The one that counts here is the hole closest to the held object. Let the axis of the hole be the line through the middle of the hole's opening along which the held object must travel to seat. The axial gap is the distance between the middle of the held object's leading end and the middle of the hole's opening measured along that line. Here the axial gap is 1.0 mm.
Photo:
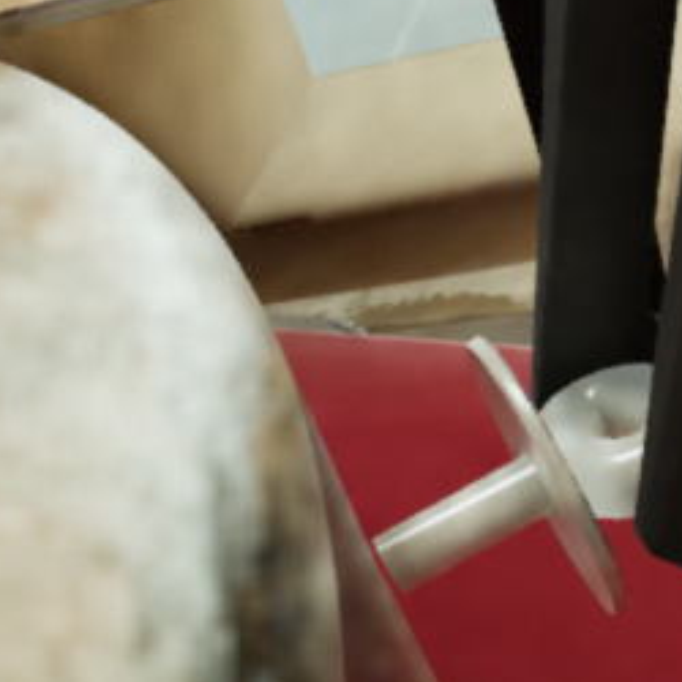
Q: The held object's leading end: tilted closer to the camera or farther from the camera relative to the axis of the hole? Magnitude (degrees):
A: 3° farther
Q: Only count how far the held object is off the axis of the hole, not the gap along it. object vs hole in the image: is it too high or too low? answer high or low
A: high
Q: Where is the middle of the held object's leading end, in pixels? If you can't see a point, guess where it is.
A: (387, 566)
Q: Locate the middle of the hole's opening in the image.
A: (394, 608)
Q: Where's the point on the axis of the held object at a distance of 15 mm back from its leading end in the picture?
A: (537, 483)
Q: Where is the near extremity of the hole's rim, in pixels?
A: (393, 609)
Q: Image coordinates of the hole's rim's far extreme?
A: (394, 607)
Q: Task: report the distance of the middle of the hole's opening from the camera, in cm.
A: 10.7 cm
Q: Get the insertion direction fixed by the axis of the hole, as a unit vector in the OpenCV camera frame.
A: [-0.91, 0.42, -0.07]
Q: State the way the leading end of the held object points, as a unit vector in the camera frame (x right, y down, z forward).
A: [-0.87, 0.48, -0.02]
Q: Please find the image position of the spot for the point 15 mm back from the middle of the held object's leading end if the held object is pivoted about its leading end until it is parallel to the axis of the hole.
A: (543, 496)
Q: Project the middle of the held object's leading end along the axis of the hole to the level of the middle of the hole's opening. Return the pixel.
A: (377, 571)
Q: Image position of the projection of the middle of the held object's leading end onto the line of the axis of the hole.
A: (404, 603)
